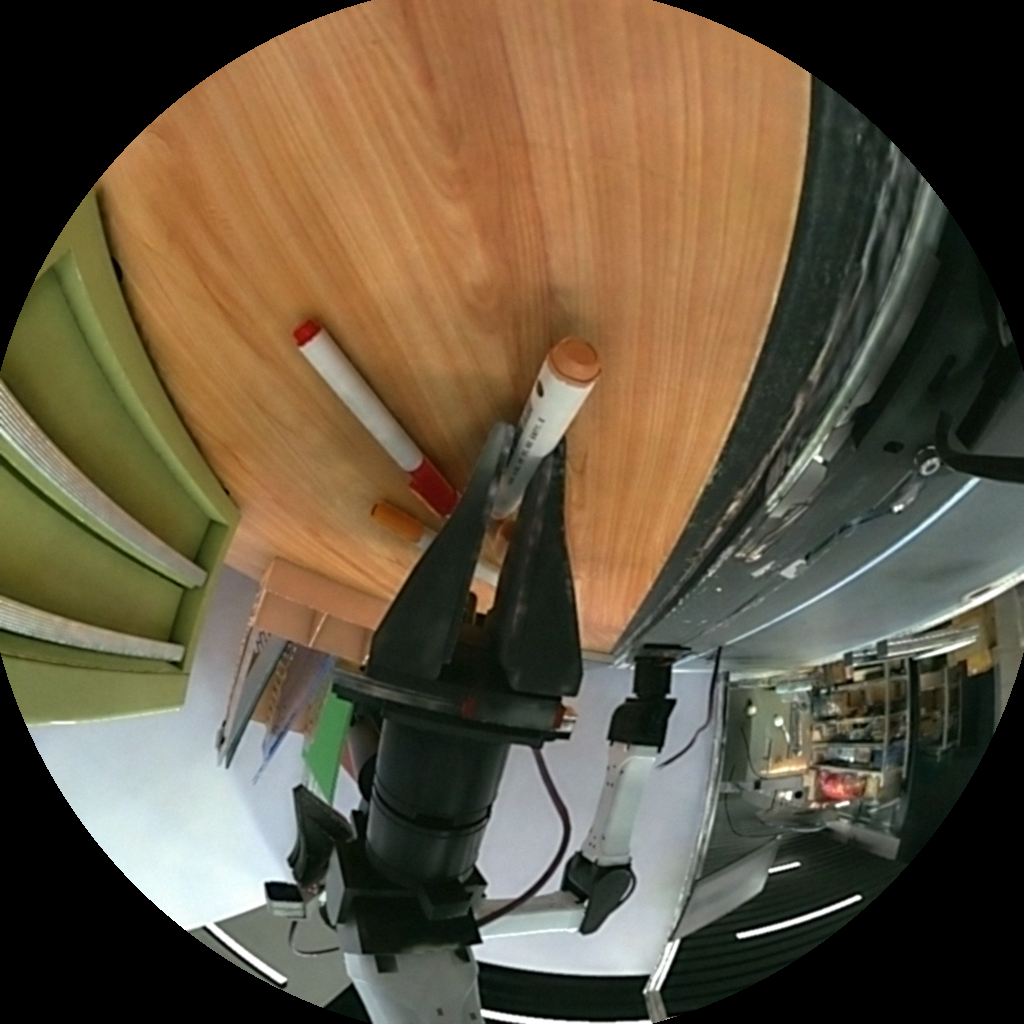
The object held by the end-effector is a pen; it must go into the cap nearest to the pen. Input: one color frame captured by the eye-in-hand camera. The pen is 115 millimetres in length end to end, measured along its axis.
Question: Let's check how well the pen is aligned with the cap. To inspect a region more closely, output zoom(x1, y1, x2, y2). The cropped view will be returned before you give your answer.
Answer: zoom(450, 480, 550, 580)
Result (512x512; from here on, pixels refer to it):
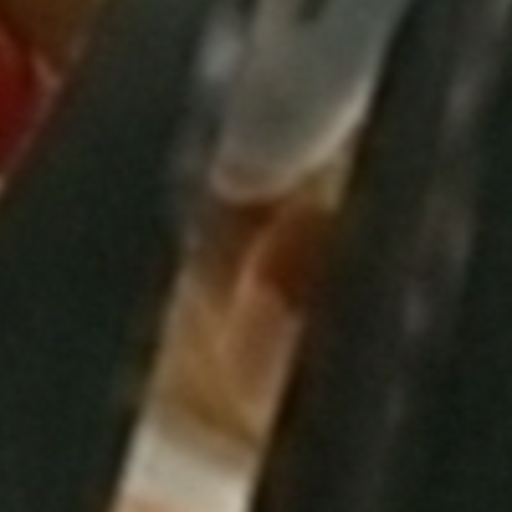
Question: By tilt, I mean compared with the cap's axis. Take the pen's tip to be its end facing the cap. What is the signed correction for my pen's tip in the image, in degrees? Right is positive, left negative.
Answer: 4.6°
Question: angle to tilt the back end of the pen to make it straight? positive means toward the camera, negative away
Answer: -5.9°
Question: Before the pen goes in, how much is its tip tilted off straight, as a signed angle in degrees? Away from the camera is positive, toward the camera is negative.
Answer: +5.9°
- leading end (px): (227, 196)
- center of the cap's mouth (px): (313, 259)
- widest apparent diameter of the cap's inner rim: 108 px
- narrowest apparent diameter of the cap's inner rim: 97 px
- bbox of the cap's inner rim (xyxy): [259, 210, 366, 309]
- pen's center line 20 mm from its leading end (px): (265, 123)
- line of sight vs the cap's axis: 25.3 deg
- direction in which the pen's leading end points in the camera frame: [-0.20, 0.33, 0.92]
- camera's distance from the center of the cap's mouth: 18.7 cm
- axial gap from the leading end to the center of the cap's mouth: 8.3 mm
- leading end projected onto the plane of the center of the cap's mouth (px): (218, 232)
